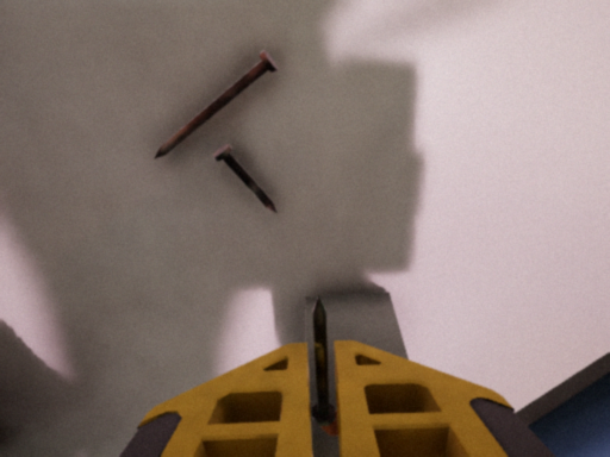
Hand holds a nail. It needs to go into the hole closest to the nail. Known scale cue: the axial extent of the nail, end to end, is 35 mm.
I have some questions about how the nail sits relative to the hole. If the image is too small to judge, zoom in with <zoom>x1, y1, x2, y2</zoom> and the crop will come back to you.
<zoom>260, 297, 420, 457</zoom>
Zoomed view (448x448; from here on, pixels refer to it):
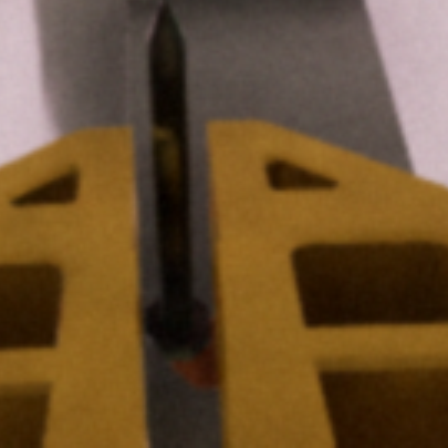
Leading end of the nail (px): (177, 332)

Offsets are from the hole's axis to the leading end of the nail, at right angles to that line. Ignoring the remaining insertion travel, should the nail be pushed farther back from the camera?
Yes.
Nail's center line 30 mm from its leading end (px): (166, 49)
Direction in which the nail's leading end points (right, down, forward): [0.05, 0.90, 0.44]

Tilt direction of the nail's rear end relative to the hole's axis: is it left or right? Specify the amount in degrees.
Right, 1°

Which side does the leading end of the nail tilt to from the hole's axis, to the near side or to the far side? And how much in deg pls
Near side, 4°

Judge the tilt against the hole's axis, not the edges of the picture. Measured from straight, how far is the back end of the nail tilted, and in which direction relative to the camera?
4°, away from the camera
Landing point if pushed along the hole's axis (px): (180, 373)
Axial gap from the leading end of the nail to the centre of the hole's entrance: 6 mm
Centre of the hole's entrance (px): (210, 352)
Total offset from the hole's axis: 3 mm
